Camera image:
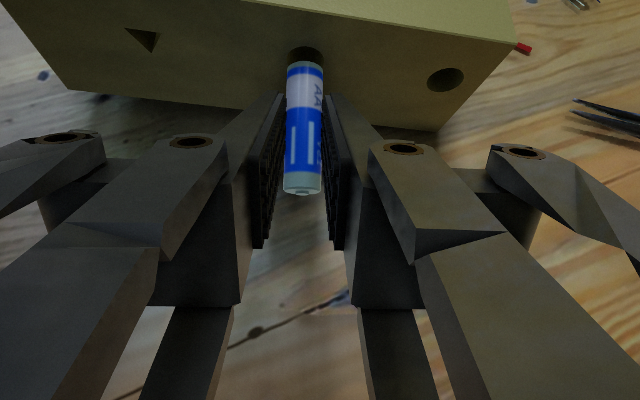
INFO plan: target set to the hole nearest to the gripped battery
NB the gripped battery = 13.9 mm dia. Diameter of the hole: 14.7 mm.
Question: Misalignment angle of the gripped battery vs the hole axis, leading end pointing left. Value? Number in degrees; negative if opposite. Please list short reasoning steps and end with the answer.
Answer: Leading end at (305, 69)
30 mm back along its center line: (303, 144)
If it were straight, that would be at (302, 136)
The difference has a component of 1.3 px right
At about 2.73 px/mm, that's 1.3 / 2.73 = 0.5 mm
Its rear end leans asin(0.5 / 30) = 1° that way, so its leading end points left
Final answer: 1
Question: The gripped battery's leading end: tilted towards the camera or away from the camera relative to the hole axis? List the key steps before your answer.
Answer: If it were straight, the gripped battery would be seen about 48° from end-on
It's seen about 61° from end-on
Its rear end leans 61 - 48 = 13° away from the camera, so its leading end points towards the camera
Final answer: towards
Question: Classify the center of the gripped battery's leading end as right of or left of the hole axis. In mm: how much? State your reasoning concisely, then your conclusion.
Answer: Leading end at (305, 69), hole at (305, 60)
Gap along the axis ≈ 4.0 mm
Pushed straight in, it lands at (305, 61)
Its miss has a component of 0.1 px right
Scale that way ≈ 2.56 px/mm
Offset = 0.1 / 2.56 = 0.0 mm
Final answer: 0.0 mm
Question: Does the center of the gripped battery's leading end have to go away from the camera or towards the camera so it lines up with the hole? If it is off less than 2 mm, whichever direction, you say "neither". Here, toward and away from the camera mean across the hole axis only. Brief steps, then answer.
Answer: Leading end at (305, 69), hole at (305, 60)
Gap along the axis ≈ 4.0 mm
Pushed straight in, it lands at (305, 61)
Its miss has a component of 0.7 px away from the camera
Scale that way ≈ 1.86 px/mm
Offset = 0.7 / 1.86 = 0.4 mm
Final answer: neither
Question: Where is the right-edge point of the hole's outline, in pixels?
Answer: (324, 62)
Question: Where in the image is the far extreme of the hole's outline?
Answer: (304, 74)
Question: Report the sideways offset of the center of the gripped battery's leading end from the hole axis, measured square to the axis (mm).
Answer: 0.4 mm
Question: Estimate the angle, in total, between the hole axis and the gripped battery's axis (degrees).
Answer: 13°
